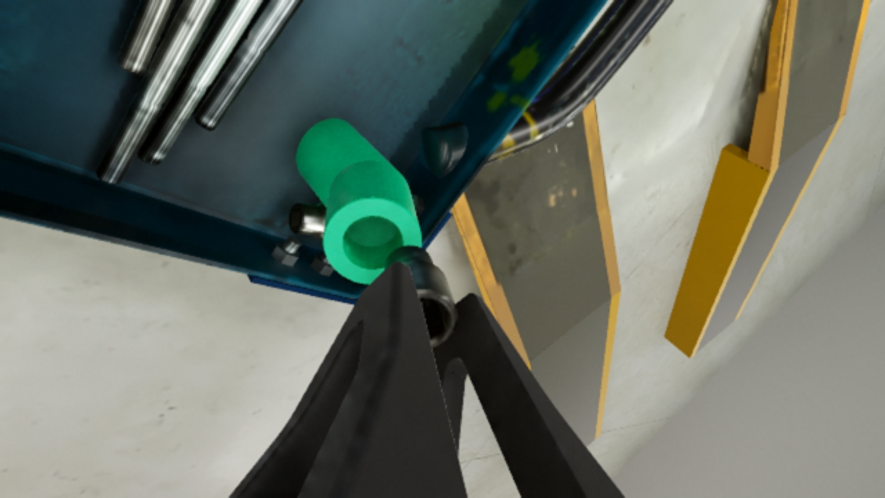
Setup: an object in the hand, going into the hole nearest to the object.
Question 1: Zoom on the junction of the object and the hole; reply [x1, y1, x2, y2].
[300, 160, 510, 370]
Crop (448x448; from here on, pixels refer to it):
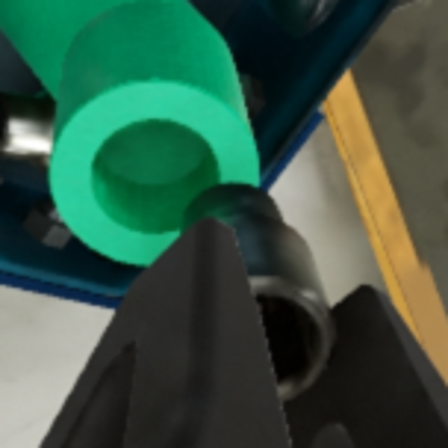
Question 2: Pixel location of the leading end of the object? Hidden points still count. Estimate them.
[231, 225]
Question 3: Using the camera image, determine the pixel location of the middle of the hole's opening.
[155, 178]
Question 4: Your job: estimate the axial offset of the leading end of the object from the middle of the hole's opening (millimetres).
20 mm
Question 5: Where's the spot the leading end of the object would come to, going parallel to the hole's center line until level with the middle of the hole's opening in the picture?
[217, 154]
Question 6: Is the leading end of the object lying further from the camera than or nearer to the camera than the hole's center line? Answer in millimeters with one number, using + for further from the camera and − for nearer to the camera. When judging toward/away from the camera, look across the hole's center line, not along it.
-2
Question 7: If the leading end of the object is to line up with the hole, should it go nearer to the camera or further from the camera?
Further
